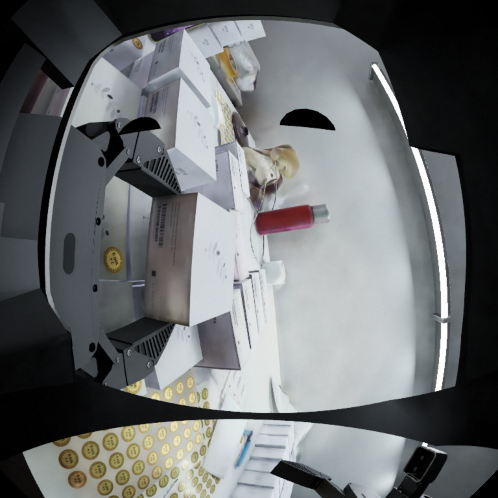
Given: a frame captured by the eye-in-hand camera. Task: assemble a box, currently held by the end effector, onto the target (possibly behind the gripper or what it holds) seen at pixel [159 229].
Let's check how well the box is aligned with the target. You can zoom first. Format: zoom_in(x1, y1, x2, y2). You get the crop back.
zoom_in(0, 100, 300, 400)
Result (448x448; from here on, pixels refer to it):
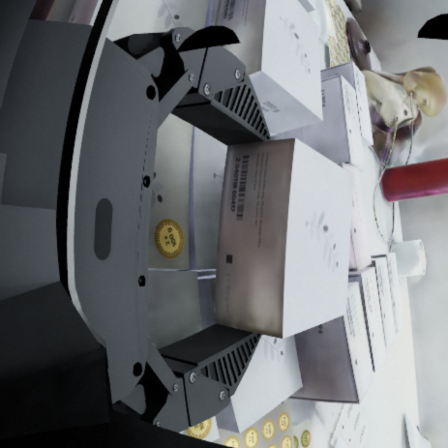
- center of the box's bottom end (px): [261, 238]
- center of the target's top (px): [238, 193]
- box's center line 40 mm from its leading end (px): [314, 241]
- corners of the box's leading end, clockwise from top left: [227, 145], [299, 177], [291, 306], [214, 323]
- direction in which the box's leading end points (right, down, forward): [-0.95, -0.02, 0.30]
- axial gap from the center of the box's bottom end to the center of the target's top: 15.7 mm
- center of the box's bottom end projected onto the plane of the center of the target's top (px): [244, 240]
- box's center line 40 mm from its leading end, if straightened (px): [314, 230]
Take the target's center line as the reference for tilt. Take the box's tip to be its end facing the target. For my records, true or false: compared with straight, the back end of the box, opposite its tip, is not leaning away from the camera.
True
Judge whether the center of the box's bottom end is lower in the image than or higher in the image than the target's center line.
lower
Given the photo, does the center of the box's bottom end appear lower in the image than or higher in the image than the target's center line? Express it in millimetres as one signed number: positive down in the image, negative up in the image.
32.8
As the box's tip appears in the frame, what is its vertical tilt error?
Tip tilted up
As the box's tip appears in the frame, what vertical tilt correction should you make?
Tip tilted down
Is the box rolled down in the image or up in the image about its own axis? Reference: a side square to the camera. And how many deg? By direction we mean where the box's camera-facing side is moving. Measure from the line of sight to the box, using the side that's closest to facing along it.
up, 1 degree
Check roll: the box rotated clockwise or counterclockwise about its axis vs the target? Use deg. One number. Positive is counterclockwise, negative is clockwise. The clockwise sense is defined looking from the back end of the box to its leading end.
-1
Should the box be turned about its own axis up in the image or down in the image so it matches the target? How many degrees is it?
down, 1 degree
